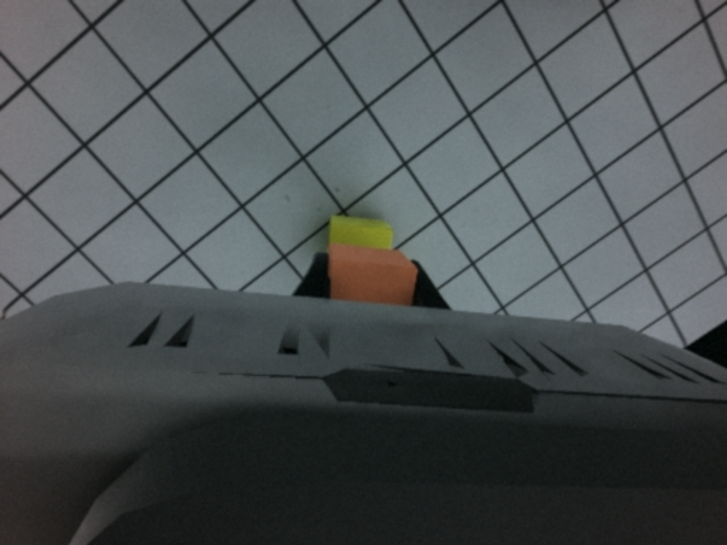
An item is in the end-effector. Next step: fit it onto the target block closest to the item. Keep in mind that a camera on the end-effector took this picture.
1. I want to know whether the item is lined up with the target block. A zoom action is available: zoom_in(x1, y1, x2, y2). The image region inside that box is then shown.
zoom_in(280, 170, 430, 320)
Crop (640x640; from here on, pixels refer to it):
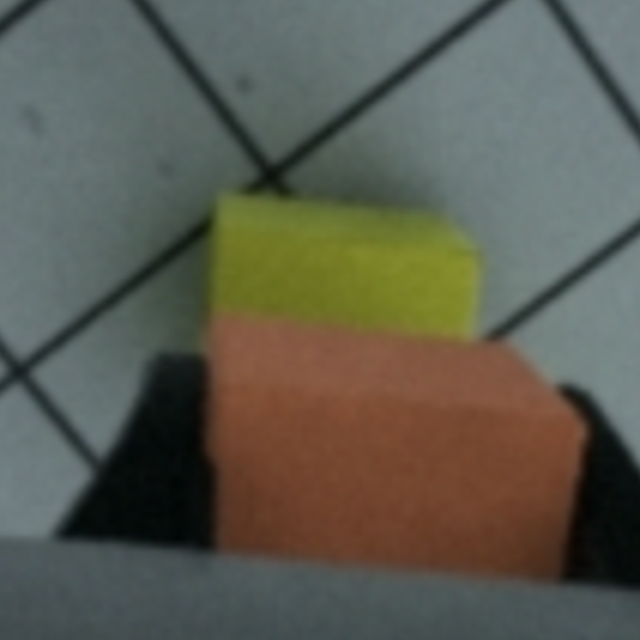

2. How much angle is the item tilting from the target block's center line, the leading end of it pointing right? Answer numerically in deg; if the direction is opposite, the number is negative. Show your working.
Leading end at [345, 472]
30 mm back along its center line: [376, 563]
If it were straight, that would be at [368, 562]
The difference has a component of 8.5 px right
At about 10.48 px/mm, that's 8.5 / 10.48 = 0.8 mm
Its tail end leans asin(0.8 / 30) = 2° that way, so its leading end points left
So: -2

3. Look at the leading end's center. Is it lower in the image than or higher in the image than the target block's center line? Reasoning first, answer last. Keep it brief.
Leading end at [345, 472], target block at [335, 373]
Gap along the axis ≈ 26.0 mm
Pushed straight on, it lands at [330, 414]
Its miss has a component of 40.4 px down in the image
Scale that way ≈ 7.7 px/mm
Offset = 40.4 / 7.7 = 5.2 mm
So: Lower

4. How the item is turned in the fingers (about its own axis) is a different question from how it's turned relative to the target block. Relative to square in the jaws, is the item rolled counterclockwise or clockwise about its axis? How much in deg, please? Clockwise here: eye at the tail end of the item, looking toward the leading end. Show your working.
Across its leading end, its midline runs from [192, 457] to [494, 487]
Square in the fingers, that would run from [192, 458] to [494, 486]
So it's rolled about 0°
So: 0°

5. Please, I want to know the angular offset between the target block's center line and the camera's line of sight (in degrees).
14

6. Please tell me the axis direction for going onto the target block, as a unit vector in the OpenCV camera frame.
[-0.08, -0.26, 0.96]

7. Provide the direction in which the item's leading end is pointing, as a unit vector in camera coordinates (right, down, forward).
[-0.11, -0.27, 0.96]

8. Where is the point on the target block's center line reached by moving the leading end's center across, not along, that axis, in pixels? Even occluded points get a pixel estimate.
[351, 427]
